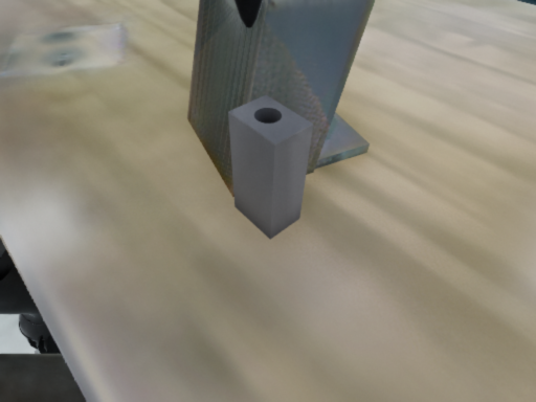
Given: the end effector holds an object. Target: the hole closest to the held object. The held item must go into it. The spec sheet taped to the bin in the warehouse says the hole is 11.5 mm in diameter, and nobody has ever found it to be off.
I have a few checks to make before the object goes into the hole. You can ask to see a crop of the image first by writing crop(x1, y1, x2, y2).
crop(140, 0, 330, 190)
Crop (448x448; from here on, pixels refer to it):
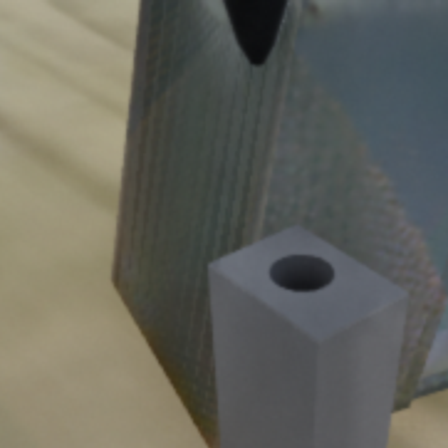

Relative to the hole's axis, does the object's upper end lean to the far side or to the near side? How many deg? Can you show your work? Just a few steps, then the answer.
If it were straight, the object would be seen about 70° from end-on
It's seen about 69° from end-on
Its upper end leans 70 - 69 = 1° to the near side, so its leading end points to the far side
So: near side, 1 deg

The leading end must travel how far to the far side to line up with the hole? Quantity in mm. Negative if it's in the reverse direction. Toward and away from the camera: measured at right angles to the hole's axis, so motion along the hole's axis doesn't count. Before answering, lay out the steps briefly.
Leading end at [257, 62], hole at [302, 272]
Gap along the axis ≈ 33.9 mm
Pushed straight in, it lands at [260, 263]
Its miss has a component of 9.1 px to the far side
Scale that way ≈ 3.17 px/mm
Offset = 9.1 / 3.17 = 2.9 mm
So: -2.9

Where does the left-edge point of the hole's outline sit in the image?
[269, 272]

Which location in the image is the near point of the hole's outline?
[302, 291]

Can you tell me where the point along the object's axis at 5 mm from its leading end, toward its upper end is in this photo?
[256, 25]

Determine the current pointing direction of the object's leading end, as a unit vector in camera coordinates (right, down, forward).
[-0.02, 0.67, 0.74]

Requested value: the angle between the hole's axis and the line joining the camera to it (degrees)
57 deg

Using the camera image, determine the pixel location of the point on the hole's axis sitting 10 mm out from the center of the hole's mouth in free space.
[303, 220]

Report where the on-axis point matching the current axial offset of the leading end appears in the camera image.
[307, 71]

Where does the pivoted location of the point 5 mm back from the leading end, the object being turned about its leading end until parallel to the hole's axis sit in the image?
[256, 25]
